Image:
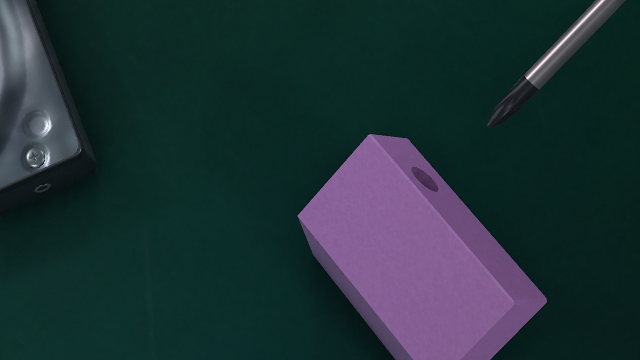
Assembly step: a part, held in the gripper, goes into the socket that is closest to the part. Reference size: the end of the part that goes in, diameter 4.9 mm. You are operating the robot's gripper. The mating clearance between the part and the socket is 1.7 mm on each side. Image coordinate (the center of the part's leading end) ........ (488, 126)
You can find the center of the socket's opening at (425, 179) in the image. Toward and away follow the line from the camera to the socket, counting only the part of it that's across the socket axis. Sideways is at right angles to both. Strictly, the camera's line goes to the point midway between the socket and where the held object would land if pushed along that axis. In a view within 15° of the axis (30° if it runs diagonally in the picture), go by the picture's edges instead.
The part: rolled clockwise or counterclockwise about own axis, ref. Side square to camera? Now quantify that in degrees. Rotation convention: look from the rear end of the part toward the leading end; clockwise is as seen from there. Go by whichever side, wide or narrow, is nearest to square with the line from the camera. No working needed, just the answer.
21.0 degrees clockwise
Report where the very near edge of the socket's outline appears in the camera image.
(421, 183)
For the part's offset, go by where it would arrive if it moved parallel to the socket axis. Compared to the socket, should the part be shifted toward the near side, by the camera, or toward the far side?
Toward the far side, 3.4 mm.
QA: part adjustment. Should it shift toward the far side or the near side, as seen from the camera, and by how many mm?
Far side, 3.4 mm
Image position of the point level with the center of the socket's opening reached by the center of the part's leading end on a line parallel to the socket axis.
(430, 190)
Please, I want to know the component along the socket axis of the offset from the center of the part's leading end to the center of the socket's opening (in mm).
20.7
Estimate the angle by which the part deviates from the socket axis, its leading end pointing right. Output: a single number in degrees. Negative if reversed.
-2.1
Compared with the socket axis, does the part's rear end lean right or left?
Right
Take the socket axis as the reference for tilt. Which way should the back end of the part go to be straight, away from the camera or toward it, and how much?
Toward the camera, 7.1 degrees.
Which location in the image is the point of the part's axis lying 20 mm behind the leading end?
(550, 63)
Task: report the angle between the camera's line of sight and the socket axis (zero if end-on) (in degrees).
71.9
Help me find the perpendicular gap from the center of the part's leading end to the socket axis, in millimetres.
4.4
